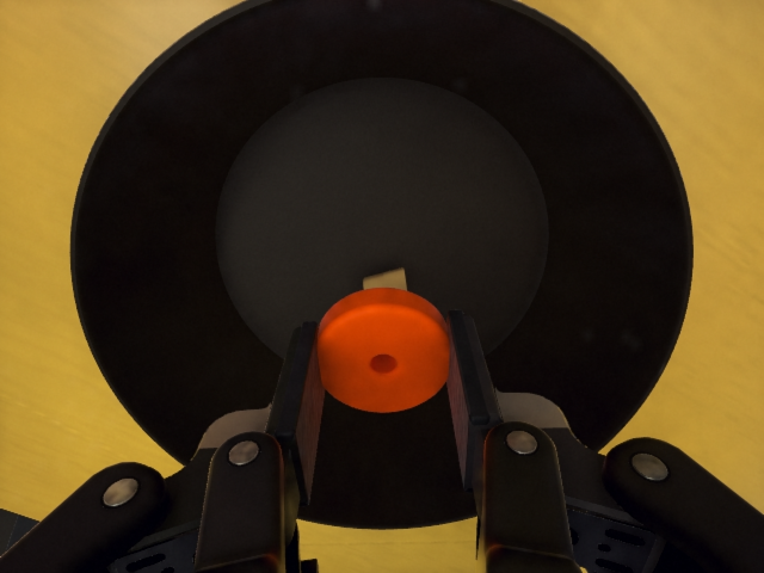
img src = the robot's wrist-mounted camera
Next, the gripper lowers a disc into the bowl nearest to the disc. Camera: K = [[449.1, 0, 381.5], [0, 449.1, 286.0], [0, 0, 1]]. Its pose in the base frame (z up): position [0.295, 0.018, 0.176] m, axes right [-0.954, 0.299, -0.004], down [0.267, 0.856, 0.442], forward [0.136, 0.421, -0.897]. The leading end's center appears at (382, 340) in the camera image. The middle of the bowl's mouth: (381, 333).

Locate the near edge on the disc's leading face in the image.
(383, 284)

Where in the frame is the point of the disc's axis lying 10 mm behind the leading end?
(383, 365)

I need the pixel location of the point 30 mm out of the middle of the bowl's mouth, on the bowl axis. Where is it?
(380, 406)

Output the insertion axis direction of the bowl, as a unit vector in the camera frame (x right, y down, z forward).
[0.00, -0.44, 0.90]

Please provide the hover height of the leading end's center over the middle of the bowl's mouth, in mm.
3.0 mm

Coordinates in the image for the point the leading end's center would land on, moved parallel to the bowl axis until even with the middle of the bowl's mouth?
(383, 335)

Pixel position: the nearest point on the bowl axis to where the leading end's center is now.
(380, 339)

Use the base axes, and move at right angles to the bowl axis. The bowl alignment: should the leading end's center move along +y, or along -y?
-y

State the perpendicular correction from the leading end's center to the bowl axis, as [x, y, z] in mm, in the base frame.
[0.4, -0.6, 0.0]

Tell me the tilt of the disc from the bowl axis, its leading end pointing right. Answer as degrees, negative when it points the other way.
-0.7

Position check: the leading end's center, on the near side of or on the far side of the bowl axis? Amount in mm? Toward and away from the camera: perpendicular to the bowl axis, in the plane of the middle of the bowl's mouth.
far side, 0.5 mm

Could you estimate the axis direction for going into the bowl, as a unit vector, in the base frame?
[0.00, 0.00, -1.00]

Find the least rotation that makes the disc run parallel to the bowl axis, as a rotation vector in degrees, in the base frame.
[5, -1, 0]

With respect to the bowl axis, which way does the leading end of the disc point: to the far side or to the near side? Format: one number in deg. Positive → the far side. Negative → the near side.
-5.3

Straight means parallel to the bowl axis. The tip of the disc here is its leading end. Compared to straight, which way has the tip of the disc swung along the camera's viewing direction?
Toward the camera
